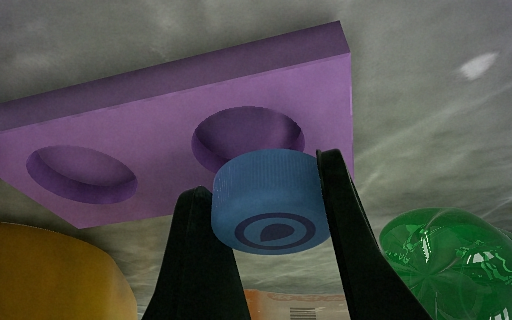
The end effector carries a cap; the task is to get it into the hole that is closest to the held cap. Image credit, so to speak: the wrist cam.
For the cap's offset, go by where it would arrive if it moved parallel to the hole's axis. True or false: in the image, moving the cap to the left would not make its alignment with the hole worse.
True

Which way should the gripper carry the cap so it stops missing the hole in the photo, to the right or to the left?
It should carry it to the left.
